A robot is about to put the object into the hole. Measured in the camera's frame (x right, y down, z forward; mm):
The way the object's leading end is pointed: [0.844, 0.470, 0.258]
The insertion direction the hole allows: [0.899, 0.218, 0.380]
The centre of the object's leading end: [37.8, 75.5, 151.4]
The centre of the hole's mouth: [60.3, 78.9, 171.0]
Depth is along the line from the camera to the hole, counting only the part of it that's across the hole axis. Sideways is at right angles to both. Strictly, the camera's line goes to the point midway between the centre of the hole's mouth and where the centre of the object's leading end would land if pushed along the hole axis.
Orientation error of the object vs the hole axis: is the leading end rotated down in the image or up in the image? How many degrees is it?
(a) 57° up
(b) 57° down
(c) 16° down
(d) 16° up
c

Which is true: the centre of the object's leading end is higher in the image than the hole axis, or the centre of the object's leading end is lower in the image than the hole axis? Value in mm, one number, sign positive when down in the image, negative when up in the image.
6.2

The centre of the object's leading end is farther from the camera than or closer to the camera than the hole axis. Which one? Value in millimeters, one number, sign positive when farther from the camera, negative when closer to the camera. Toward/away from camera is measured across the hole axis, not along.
-7.5
